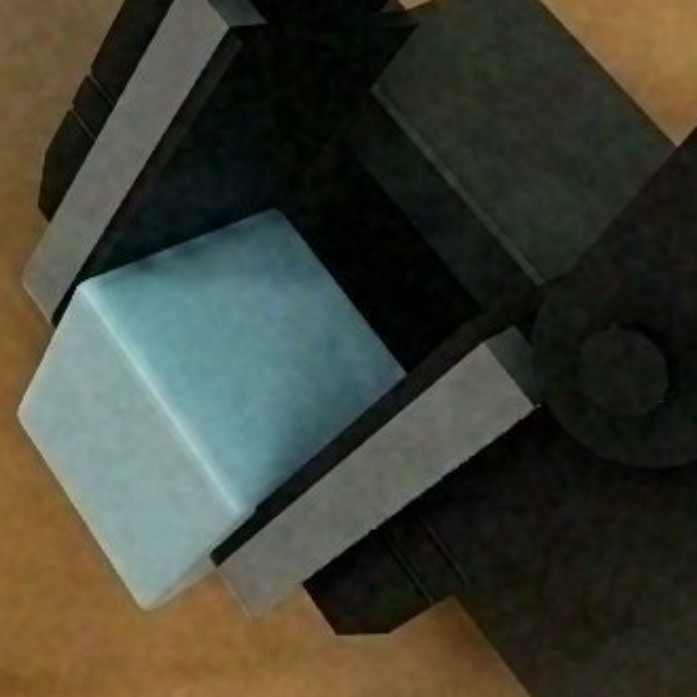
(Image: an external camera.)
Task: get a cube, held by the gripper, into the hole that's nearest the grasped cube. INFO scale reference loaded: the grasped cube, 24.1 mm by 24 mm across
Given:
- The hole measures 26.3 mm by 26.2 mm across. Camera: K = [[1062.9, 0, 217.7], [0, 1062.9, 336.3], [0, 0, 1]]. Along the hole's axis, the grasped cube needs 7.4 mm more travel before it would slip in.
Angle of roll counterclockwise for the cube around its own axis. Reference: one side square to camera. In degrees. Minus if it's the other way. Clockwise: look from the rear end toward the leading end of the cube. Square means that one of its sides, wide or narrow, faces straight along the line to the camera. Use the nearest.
14
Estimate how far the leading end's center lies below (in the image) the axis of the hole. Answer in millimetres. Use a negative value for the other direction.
0
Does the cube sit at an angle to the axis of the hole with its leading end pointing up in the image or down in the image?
Down
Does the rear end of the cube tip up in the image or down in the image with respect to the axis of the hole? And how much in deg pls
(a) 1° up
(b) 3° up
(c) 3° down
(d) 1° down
b
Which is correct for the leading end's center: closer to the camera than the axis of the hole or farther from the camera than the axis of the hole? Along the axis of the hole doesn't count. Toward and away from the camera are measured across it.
Farther
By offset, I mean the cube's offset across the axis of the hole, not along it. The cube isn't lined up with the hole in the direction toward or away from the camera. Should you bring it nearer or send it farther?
Nearer
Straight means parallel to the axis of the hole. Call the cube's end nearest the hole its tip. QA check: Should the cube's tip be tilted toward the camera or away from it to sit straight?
The tip should be tilted 7° toward the camera.
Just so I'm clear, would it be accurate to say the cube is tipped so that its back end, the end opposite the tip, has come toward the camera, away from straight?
Yes
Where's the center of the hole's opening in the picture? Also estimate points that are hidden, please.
(371, 315)
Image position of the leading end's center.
(299, 362)
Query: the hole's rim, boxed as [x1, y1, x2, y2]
[254, 139, 524, 466]
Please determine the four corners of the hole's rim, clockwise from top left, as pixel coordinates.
(341, 139), (524, 358), (397, 466), (254, 282)
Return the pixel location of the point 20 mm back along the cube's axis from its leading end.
(146, 441)
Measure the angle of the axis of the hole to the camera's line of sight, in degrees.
53°
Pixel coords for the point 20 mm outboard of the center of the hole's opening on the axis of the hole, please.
(221, 405)
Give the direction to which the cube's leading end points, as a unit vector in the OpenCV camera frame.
[0.74, -0.34, 0.58]
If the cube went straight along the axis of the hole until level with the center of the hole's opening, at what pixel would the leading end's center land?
(350, 331)
